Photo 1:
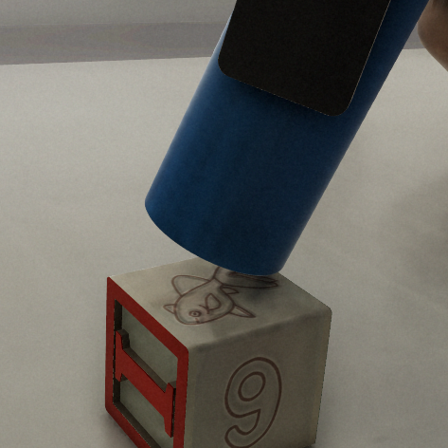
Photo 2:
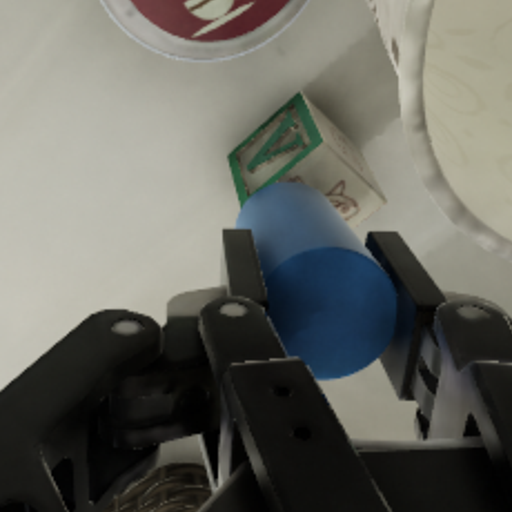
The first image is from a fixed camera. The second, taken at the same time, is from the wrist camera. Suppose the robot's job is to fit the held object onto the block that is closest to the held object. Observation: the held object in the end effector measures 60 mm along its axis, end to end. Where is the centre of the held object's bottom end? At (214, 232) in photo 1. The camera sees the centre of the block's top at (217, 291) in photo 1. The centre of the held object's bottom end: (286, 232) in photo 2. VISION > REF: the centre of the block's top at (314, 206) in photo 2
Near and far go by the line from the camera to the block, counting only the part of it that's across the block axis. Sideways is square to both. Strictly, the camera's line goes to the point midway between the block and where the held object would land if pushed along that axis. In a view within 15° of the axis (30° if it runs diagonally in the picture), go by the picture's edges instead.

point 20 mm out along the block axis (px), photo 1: (224, 188)
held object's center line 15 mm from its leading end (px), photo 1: (249, 164)
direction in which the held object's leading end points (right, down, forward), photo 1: [-0.43, 0.84, 0.34]
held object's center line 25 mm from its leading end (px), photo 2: (300, 260)
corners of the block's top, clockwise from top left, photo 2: (240, 210), (323, 140), (388, 202), (307, 263)
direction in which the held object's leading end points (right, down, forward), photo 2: [0.02, -0.32, 0.95]
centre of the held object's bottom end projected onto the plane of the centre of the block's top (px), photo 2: (281, 216)
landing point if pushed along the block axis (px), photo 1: (212, 267)
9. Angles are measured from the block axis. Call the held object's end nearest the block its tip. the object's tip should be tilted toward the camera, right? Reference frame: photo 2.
yes
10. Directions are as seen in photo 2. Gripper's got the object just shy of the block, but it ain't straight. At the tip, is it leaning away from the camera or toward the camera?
Away
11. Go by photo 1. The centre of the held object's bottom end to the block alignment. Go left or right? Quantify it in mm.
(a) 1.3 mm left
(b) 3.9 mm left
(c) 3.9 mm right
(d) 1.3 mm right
d
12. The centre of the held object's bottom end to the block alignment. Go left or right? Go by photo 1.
right
